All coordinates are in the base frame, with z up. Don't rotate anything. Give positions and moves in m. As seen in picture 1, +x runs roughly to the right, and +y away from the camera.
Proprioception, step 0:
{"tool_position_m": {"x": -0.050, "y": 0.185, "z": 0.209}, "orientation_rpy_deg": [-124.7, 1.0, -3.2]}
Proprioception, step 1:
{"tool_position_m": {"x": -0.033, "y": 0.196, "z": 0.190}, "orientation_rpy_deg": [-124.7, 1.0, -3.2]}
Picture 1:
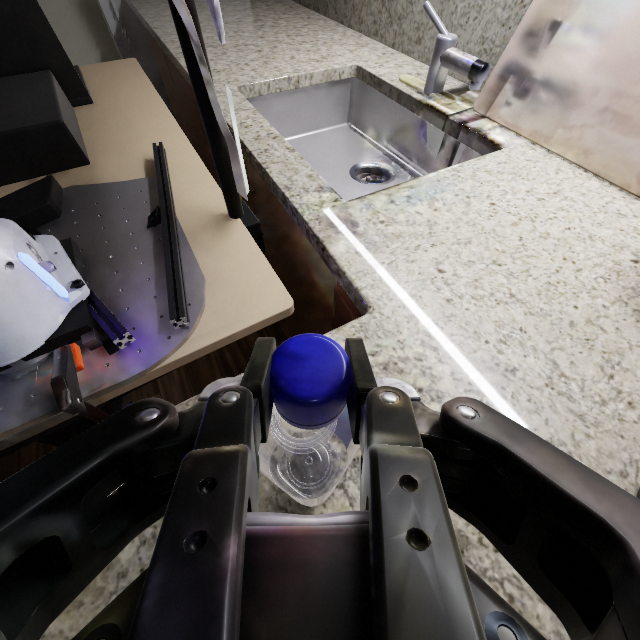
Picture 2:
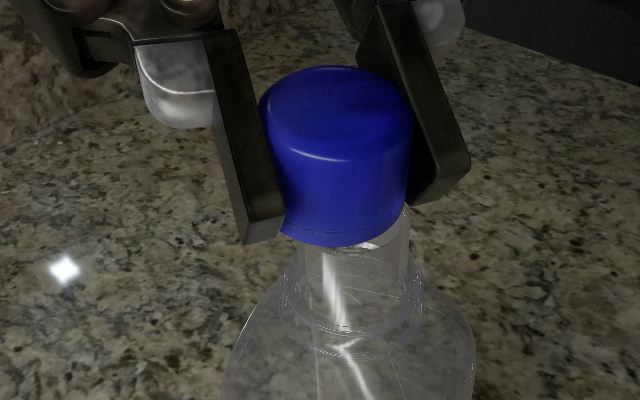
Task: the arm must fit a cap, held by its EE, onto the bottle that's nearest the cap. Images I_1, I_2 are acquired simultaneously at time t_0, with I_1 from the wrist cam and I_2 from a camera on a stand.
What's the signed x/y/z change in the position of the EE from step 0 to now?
{"x": 0.017, "y": 0.011, "z": -0.019}
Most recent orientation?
[-124.7, 1.0, -3.2]
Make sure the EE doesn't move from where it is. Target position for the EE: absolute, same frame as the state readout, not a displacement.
{"x": -0.033, "y": 0.196, "z": 0.190}
